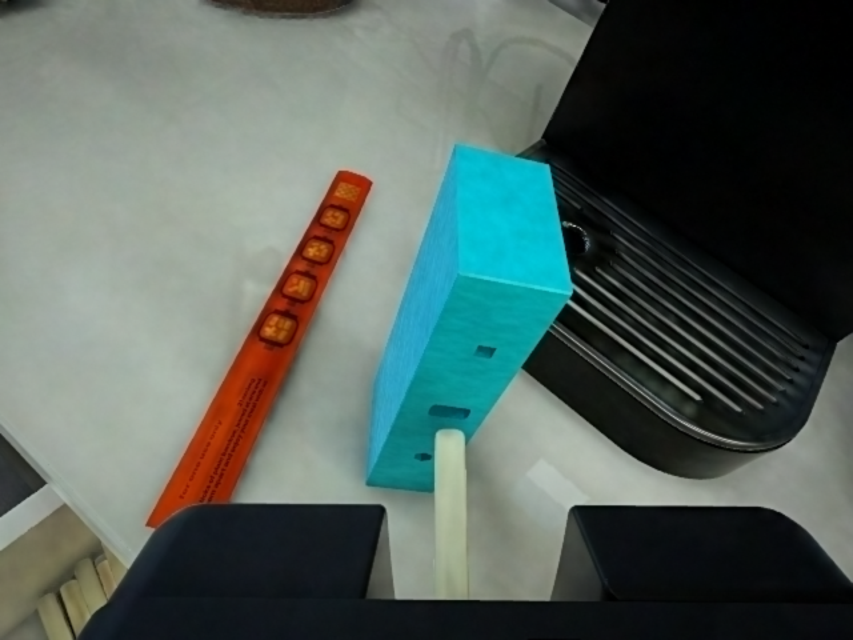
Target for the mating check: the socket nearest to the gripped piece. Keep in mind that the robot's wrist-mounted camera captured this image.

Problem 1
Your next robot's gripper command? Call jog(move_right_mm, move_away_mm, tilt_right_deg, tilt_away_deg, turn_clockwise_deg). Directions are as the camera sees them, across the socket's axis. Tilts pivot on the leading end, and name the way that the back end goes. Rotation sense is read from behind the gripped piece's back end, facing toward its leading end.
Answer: jog(-0.1, 0.3, 0, -1, 14)
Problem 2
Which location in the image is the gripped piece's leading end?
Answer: (449,430)
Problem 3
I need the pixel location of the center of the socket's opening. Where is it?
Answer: (449,412)
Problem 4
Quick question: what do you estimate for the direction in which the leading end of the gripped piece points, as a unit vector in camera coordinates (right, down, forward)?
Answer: [0.01, -0.80, 0.59]
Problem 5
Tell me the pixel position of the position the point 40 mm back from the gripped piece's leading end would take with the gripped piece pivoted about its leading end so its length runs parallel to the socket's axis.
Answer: (451,562)
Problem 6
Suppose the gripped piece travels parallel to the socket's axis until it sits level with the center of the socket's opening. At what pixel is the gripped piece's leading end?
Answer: (449,411)
